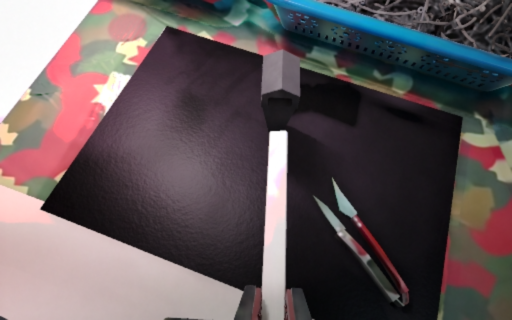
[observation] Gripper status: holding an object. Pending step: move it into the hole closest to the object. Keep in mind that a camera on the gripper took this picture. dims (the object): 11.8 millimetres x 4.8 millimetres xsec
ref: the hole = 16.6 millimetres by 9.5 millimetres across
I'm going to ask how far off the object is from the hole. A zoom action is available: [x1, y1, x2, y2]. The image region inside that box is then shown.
[220, 50, 370, 200]
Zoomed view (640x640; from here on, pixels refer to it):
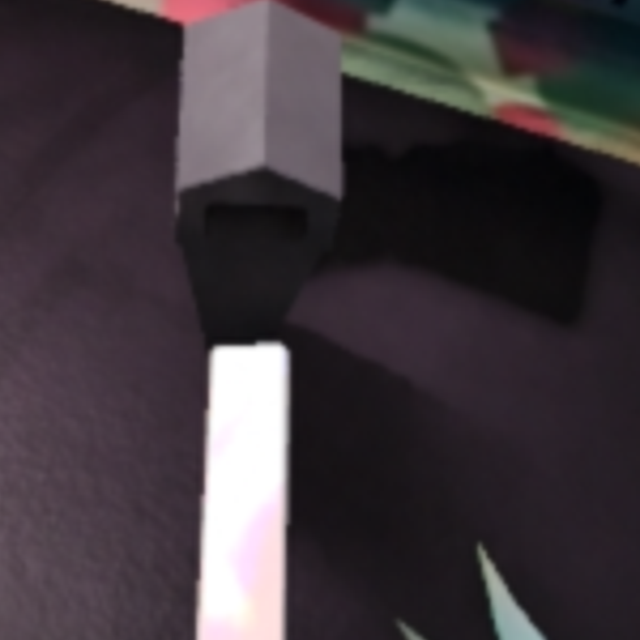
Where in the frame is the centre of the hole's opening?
(255, 222)
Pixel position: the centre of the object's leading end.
(250, 352)
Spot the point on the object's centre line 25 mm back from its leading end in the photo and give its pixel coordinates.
(246, 484)
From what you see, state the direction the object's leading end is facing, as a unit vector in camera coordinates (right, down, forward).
[0.06, -0.82, 0.57]
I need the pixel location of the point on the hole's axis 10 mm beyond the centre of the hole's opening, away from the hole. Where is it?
(254, 275)
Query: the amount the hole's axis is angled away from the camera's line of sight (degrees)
55.1
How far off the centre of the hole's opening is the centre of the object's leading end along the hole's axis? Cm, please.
2.1 cm
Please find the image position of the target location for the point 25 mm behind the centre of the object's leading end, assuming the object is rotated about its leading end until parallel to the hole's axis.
(246, 498)
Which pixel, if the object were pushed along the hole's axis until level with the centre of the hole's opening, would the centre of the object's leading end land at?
(252, 239)
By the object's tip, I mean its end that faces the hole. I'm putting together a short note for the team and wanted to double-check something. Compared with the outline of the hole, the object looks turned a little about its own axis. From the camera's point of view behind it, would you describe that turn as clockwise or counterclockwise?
Counterclockwise
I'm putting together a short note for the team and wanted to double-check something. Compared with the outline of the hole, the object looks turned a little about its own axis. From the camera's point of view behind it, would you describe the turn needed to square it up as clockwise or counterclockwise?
Clockwise
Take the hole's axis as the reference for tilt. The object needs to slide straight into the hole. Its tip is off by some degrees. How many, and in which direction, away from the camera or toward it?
9.1 degrees, away from the camera.
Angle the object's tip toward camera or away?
toward
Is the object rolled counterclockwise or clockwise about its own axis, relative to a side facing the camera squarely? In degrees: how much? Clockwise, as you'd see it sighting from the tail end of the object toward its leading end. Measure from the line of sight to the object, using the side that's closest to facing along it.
4.7° counterclockwise
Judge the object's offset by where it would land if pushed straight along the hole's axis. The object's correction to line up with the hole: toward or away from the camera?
Toward
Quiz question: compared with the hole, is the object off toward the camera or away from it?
Away from it
